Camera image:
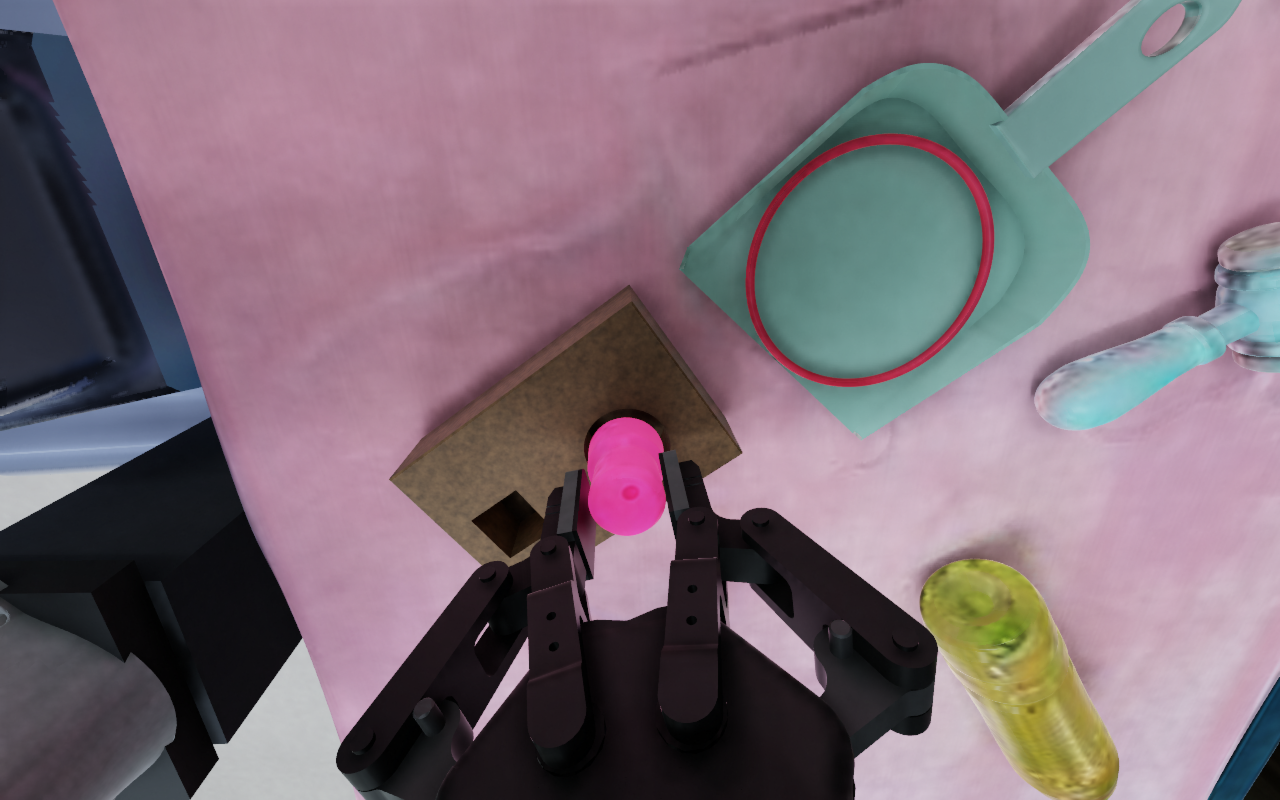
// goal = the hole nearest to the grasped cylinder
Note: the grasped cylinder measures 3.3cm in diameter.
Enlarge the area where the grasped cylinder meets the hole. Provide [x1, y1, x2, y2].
[540, 400, 710, 570]
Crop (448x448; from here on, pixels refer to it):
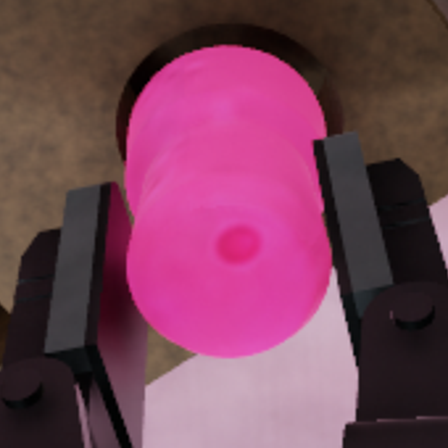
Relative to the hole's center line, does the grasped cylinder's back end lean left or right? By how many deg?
1° left
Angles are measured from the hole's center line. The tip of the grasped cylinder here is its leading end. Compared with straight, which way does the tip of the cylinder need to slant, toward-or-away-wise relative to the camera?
Toward the camera
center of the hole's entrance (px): (230, 128)
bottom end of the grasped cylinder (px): (227, 132)
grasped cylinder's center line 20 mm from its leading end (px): (228, 187)
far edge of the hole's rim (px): (234, 227)
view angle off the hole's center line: 27°
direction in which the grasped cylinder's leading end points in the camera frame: [-0.03, -0.33, 0.94]
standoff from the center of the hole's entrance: 1.7 mm
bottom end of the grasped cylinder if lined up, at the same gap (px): (230, 133)
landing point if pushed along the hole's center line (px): (226, 128)
